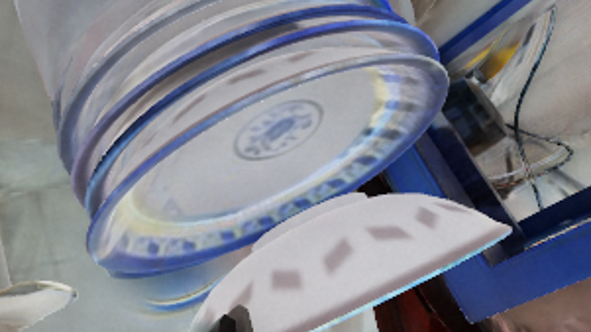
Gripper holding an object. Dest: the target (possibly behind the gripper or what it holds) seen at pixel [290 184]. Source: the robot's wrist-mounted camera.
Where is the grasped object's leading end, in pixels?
(309, 223)
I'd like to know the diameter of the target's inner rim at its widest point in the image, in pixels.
369 px
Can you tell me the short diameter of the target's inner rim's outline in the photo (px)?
120 px
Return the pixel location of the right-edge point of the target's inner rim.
(436, 111)
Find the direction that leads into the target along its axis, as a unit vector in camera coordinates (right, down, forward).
[-0.44, -0.84, 0.31]
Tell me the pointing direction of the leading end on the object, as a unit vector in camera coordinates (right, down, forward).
[-0.42, -0.85, 0.32]
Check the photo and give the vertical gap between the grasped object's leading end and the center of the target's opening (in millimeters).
16.0 mm
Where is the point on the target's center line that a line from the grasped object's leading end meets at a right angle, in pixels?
(304, 212)
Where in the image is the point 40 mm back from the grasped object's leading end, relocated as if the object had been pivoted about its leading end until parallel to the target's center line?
(343, 290)
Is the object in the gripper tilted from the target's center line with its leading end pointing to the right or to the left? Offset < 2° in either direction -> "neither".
neither
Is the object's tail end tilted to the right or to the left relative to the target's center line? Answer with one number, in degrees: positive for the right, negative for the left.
-1
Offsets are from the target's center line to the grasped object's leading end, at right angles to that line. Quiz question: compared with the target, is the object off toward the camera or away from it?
Away from it
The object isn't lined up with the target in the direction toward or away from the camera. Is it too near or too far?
Too far
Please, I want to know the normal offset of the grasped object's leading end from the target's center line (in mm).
31.9 mm
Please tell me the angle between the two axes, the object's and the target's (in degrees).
1°
